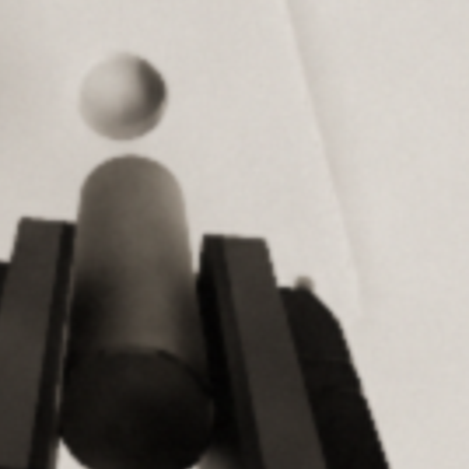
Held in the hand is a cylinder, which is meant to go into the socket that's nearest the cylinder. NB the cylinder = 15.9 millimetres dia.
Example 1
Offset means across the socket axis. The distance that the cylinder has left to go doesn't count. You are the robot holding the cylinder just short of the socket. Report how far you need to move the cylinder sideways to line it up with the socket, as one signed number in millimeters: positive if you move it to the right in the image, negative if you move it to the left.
-3.4 mm

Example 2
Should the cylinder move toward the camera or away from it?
toward

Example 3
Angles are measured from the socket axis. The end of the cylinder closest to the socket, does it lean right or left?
It leans left.

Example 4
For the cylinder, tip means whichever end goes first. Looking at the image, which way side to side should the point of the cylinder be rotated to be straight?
Right

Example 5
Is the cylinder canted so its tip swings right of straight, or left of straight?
Left

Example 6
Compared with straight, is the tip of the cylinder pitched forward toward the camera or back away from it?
The tip is pitched back away from the camera.

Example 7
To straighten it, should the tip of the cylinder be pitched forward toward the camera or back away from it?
The tip should be pitched forward toward the camera.

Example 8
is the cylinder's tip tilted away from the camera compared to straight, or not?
yes
